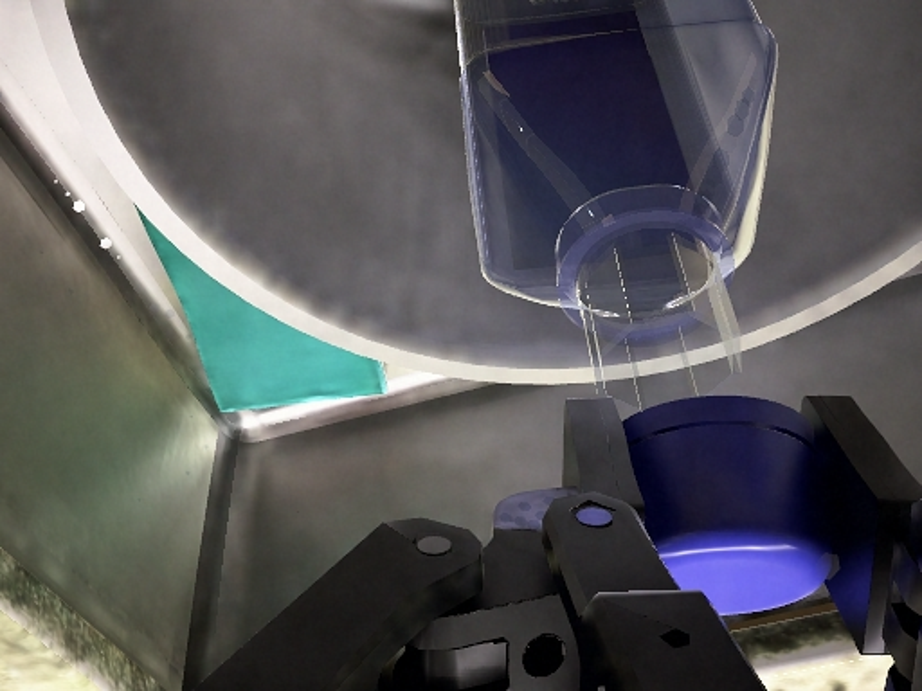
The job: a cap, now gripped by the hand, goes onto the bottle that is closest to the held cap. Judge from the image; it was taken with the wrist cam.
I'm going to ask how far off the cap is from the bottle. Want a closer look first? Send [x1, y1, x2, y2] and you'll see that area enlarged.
[380, 200, 830, 650]
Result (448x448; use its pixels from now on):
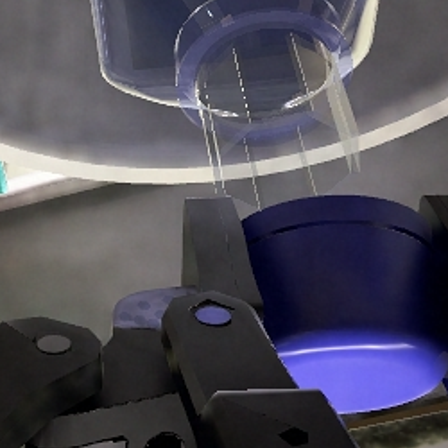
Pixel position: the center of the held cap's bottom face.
(325, 245)
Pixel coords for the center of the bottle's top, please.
(286, 165)
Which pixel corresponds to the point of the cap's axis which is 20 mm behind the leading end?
(339, 369)
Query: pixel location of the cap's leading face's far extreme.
(338, 286)
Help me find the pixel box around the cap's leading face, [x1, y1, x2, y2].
[222, 194, 431, 287]
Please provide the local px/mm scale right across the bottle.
6.1
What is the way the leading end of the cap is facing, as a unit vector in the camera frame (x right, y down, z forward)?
[0.02, -0.85, 0.53]
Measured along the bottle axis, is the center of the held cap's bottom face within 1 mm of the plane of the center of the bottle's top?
no
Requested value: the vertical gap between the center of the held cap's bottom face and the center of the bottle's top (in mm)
19.0 mm
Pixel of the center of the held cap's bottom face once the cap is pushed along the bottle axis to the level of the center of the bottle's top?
(301, 155)
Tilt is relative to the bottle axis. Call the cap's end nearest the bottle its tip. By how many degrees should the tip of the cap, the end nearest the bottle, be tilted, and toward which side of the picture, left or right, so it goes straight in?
8° to the left
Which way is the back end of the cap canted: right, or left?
It's canted left.
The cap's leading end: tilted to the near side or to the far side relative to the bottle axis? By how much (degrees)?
near side, 10°
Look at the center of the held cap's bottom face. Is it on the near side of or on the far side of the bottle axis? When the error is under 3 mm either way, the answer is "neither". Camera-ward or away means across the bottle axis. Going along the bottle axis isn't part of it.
neither
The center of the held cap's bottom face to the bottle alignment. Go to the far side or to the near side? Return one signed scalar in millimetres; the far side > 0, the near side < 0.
1.6
